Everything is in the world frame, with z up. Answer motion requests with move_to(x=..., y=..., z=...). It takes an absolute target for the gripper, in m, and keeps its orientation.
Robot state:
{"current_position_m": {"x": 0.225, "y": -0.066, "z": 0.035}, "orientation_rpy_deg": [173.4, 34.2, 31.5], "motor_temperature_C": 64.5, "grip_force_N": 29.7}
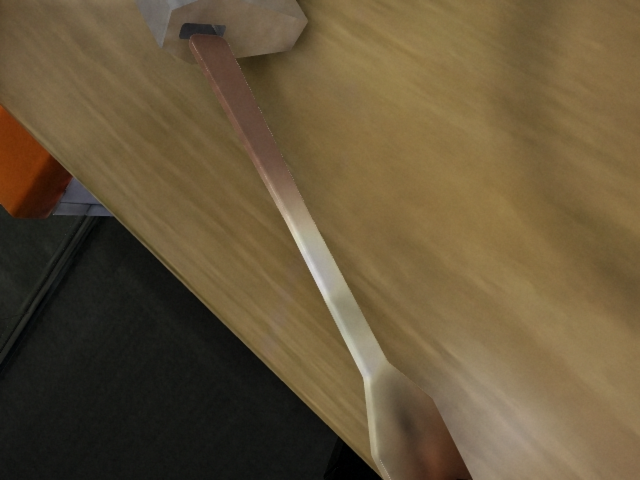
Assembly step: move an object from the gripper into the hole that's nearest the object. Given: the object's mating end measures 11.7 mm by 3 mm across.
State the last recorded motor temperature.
64.5 C
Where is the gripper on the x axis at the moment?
0.225 m
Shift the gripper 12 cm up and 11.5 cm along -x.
move_to(x=0.110, y=-0.066, z=0.155)
